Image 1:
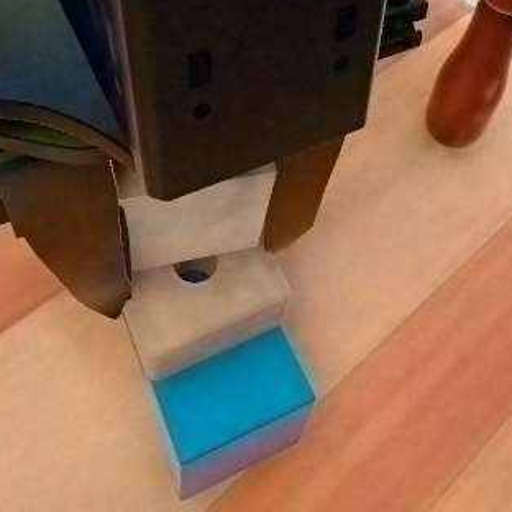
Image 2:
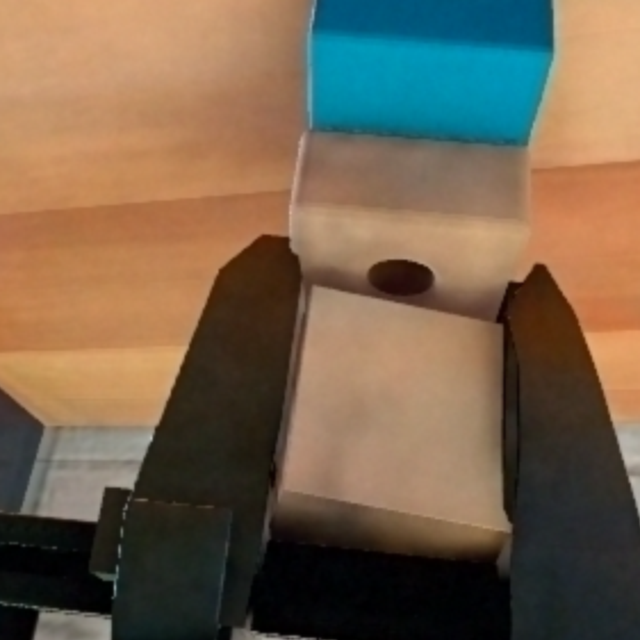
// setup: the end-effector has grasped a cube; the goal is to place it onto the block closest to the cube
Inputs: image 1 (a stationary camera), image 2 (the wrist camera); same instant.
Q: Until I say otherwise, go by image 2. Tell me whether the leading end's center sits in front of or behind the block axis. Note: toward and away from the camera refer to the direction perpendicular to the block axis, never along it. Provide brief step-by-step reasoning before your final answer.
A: Image 2: leading end at (394, 362), block at (401, 283)
Image 1: leading end at (169, 194), block at (193, 257)
Let g be the gap along the axis, d the offset away from image 2's camera, and s the offset to the right in image 2
s ≈ -0.1 mm
In image 2 it looks 11.3 mm out along the axis: 0.84 g + 0.55 d = 11.3
In image 1 it looks 12.1 mm out along the axis: 0.46 g + 0.8 d - 0.39 s = 12.1
Solving: g = 5.7 mm, d = 11.8 mm
Final answer: Behind

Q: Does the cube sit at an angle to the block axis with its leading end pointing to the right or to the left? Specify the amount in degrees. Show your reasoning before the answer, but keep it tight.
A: Leading end at (394, 362)
20 mm back along its center line: (384, 492)
If it were straight, that would be at (384, 496)
The difference has a component of 0.1 px to the right
At about 7.68 px/mm, that's 0.1 / 7.68 = 0.0 mm
Its rear end leans asin(0.0 / 20) = 0° that way
Final answer: 0°

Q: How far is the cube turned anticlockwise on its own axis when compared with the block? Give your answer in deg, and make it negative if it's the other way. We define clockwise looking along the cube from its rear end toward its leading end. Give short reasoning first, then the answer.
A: Across its leading end, its midline runs from (293, 342) to (493, 382)
Matched to the block, that would run from (292, 352) to (498, 372)
So it's rolled about 11° clockwise
Final answer: -11

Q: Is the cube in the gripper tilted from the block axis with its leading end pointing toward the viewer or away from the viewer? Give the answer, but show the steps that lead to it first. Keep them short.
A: If it were straight, the cube would be seen about 62° from end-on
It's seen about 58° from end-on
Its rear end leans 62 - 58 = 4° toward the viewer, so its leading end points away from the viewer
Final answer: Away
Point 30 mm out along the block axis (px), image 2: (385, 495)
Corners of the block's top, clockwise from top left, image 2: (286, 207), (535, 228), (496, 346), (293, 327)
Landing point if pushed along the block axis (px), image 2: (397, 327)
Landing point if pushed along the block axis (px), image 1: (170, 209)

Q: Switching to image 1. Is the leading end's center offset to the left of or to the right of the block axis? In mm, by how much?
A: 4.8 mm left

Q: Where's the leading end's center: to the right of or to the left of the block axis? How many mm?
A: 4.8 mm left
